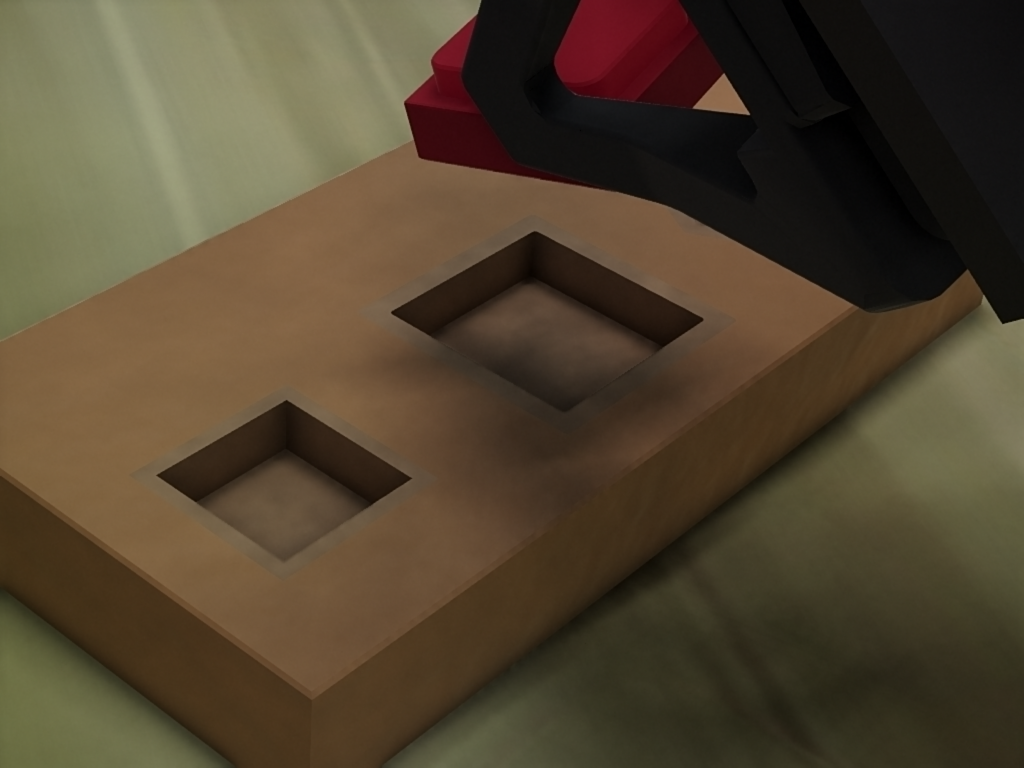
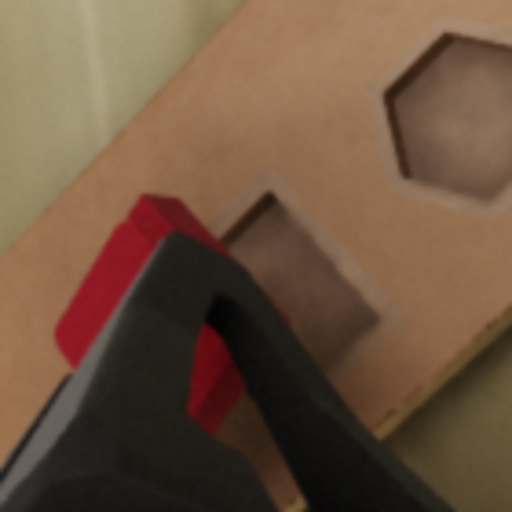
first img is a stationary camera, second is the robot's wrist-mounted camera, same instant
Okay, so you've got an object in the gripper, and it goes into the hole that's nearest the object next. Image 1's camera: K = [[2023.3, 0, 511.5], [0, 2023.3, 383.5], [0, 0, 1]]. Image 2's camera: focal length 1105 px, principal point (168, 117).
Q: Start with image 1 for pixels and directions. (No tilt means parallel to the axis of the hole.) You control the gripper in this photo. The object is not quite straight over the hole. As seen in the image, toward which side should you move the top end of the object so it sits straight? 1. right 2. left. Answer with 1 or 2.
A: 1
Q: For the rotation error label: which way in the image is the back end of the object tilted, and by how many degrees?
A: Left, 16°
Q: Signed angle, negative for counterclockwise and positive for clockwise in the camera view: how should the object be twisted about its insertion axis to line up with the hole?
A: 8°
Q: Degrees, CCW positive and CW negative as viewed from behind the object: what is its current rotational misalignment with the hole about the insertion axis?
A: 8°
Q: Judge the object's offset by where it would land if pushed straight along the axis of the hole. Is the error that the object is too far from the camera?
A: No
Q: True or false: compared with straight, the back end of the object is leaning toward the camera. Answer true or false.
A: true
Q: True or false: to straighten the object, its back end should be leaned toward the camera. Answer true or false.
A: false
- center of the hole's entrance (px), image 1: (548, 316)
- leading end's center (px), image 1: (576, 115)
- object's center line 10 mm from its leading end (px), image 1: (562, 51)
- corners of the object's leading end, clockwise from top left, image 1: (418, 162), (539, 44), (733, 69), (618, 196)
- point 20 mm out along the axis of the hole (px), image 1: (561, 200)
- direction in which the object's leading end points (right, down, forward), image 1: [0.20, 0.77, 0.60]
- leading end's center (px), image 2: (186, 329)
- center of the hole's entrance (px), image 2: (263, 309)
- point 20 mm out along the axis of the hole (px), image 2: (222, 310)
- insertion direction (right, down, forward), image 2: [0.45, 0.14, 0.88]
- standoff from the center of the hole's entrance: 35.3 mm
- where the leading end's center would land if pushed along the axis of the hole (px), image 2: (264, 325)
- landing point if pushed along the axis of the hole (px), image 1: (552, 327)
